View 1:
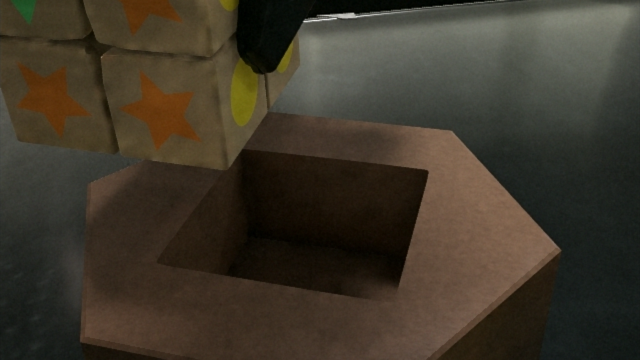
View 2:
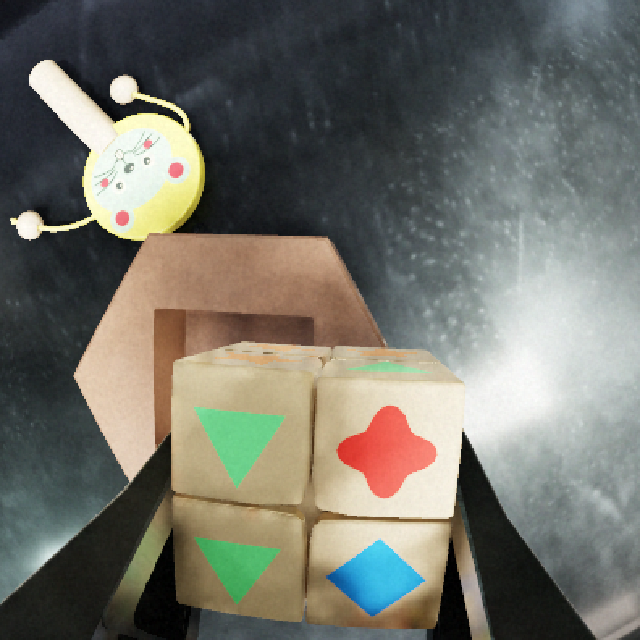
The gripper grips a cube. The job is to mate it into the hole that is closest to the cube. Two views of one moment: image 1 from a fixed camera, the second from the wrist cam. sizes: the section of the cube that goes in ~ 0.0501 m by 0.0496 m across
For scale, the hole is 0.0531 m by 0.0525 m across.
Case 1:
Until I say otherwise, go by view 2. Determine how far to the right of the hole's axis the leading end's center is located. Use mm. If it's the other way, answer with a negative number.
33.2

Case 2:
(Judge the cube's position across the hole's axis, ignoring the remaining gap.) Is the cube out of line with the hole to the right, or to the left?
right

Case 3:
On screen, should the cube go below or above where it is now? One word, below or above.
above

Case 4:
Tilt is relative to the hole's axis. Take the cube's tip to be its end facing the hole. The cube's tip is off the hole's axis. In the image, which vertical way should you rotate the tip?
Up

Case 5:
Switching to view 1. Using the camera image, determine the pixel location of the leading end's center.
(170, 105)

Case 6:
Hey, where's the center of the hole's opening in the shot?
(304, 212)

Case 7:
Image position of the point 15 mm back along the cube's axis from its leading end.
(160, 45)

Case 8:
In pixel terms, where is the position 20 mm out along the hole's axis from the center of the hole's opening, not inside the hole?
(301, 138)

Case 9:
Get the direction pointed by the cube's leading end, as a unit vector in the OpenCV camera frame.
[0.03, 0.83, 0.56]

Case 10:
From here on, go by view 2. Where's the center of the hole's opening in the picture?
(229, 394)

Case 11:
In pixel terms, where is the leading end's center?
(328, 436)

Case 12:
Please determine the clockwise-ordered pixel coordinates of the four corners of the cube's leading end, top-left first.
(241, 338), (428, 349), (413, 523), (236, 509)

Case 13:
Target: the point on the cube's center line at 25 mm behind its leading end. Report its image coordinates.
(320, 468)

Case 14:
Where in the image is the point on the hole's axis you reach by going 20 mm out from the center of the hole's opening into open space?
(210, 411)

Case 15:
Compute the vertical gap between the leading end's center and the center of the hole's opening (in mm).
22.9

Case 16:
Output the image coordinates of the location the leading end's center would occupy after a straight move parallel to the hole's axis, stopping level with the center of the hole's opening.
(334, 413)

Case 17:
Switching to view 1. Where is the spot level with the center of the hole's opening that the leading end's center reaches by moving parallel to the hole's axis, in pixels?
(182, 186)
